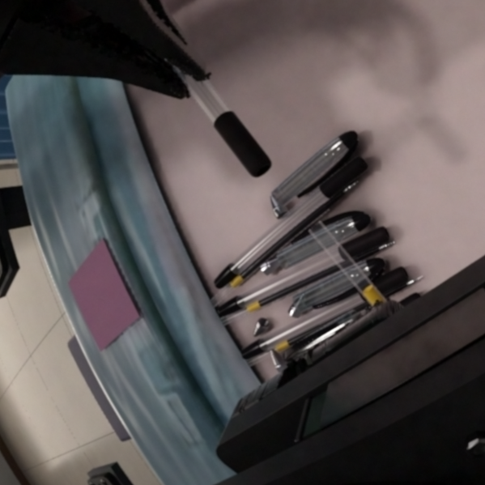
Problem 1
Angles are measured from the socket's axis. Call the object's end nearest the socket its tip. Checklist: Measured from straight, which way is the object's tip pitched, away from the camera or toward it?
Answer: The tip is pitched 12° toward the camera.
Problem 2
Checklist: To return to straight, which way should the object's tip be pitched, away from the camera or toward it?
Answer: The tip should be pitched 12° away from the camera.
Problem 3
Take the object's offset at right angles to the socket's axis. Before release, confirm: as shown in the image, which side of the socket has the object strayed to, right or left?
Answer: Right
